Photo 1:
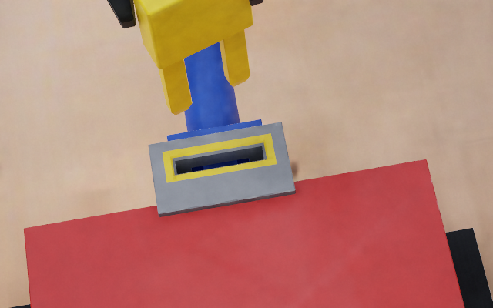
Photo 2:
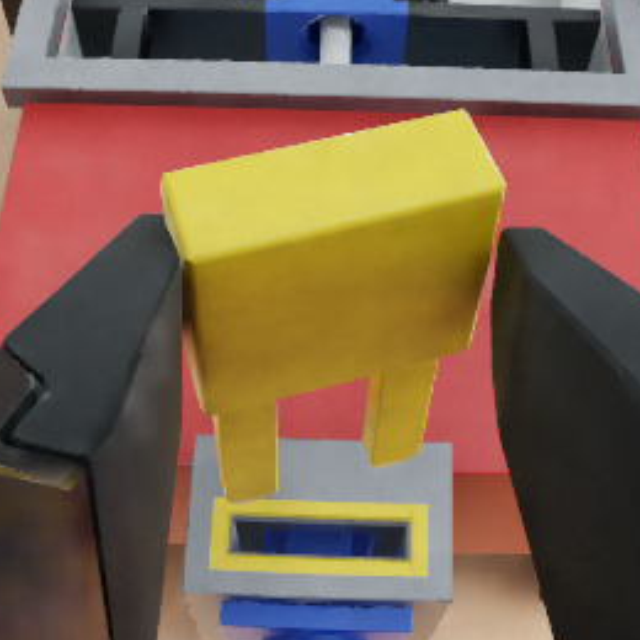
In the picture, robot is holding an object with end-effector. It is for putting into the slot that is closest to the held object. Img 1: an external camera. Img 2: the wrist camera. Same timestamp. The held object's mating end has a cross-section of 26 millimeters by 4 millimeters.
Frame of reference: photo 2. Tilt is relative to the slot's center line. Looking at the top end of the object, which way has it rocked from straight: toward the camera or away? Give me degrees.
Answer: Away from the camera, 7.1°
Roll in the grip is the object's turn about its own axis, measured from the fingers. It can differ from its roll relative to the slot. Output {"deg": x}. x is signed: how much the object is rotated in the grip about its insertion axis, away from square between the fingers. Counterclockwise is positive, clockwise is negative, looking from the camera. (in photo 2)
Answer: {"deg": 15.2}
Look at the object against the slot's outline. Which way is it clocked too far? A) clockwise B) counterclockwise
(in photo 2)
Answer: B
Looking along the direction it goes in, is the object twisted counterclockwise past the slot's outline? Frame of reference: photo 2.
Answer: Yes.
